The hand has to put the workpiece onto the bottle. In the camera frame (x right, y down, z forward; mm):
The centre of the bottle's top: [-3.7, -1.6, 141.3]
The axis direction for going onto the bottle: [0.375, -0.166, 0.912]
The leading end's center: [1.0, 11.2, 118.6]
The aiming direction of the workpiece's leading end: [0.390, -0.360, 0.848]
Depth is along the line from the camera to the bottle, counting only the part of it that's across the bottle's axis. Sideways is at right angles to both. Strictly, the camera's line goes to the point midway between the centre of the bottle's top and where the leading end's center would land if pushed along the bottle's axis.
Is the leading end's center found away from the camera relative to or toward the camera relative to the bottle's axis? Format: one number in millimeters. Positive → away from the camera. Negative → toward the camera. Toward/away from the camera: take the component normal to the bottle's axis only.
-7.6

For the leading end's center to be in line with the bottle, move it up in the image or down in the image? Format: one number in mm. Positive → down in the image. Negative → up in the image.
-14.1

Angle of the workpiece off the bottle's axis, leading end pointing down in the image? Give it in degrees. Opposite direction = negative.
-9

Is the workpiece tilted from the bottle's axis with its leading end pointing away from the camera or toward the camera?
toward
